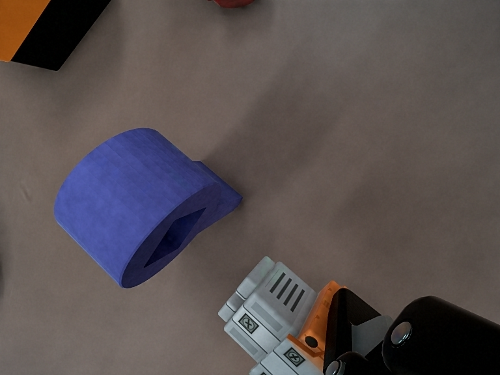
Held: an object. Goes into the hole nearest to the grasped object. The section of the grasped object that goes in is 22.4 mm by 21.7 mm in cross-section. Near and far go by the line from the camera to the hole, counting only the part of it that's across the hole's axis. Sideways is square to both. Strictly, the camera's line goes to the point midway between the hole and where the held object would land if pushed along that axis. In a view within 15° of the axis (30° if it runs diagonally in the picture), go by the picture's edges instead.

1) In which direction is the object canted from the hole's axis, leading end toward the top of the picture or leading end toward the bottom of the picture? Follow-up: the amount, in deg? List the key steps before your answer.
Leading end at (241, 284)
30 mm back along its center line: (308, 345)
If it were straight, that would be at (308, 345)
The difference has a component of 0.3 px toward the bottom of the picture
At about 3.09 px/mm, that's 0.3 / 3.09 = 0.1 mm
Its rear end leans asin(0.1 / 30) = 0° that way
Answer: 0°
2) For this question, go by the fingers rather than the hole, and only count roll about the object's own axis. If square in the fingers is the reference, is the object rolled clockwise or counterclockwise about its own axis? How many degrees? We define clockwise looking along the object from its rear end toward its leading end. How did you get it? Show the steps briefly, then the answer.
Across its leading end, its midline runs from (227, 301) to (256, 264)
Square in the fingers, that would run from (224, 304) to (259, 261)
So it's rolled about 12° counterclockwise
Answer: Counterclockwise, 12°
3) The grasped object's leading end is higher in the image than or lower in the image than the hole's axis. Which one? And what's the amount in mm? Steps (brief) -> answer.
Leading end at (241, 284), hole at (176, 236)
Gap along the axis ≈ 29.5 mm
Pushed straight in, it lands at (182, 229)
Its miss has a component of 8.4 px toward the top of the picture
Scale that way ≈ 2.78 px/mm
Offset = 8.4 / 2.78 = 3.0 mm
Answer: Higher, 3.0 mm
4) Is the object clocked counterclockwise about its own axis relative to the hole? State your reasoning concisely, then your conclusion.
Across its leading end, its midline runs from (227, 301) to (256, 264)
Matched to the hole, that would run from (225, 304) to (259, 262)
So it's rolled about 12° counterclockwise
Answer: Yes
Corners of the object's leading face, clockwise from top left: (266, 254), (238, 289), (216, 314), (245, 277)
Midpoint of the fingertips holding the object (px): (324, 348)
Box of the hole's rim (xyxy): [142, 206, 207, 268]
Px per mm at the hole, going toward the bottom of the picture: 2.8
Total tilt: 1°
